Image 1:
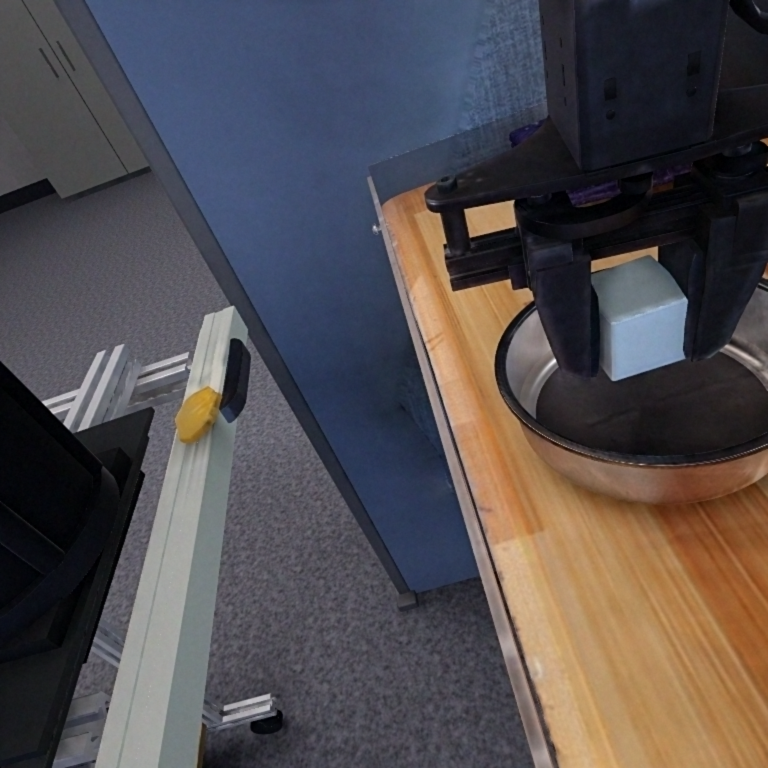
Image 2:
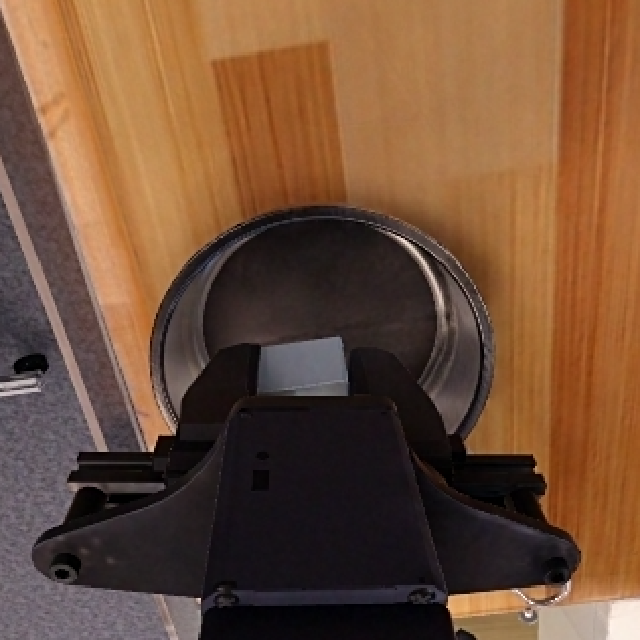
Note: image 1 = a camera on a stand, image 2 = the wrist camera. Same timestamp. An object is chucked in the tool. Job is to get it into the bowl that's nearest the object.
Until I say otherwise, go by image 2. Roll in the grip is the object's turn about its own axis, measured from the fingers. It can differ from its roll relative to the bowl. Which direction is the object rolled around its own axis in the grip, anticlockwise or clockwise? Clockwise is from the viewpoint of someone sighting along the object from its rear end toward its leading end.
anticlockwise
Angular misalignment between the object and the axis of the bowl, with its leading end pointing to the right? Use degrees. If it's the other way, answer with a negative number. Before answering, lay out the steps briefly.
Leading end at (304, 379)
10 mm back along its center line: (305, 399)
If it were straight, that would be at (304, 399)
The difference has a component of 0.3 px to the right
At about 3.83 px/mm, that's 0.3 / 3.83 = 0.1 mm
Its rear end leans asin(0.1 / 10) = 1° that way, so its leading end points to the left
Answer: -1
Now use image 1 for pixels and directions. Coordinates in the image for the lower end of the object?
(630, 347)
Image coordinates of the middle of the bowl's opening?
(645, 345)
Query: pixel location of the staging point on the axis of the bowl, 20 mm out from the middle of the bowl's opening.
(646, 293)
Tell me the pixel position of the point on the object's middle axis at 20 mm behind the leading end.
(630, 295)
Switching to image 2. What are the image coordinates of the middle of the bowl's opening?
(322, 375)
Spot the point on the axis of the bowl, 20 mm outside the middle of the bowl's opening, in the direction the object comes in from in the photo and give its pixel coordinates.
(324, 415)
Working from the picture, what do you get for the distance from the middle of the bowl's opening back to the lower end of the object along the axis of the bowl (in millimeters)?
1.2 mm
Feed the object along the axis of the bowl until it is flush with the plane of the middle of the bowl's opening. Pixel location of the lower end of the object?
(304, 377)
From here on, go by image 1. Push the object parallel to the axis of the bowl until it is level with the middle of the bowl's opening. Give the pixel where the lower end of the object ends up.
(630, 349)
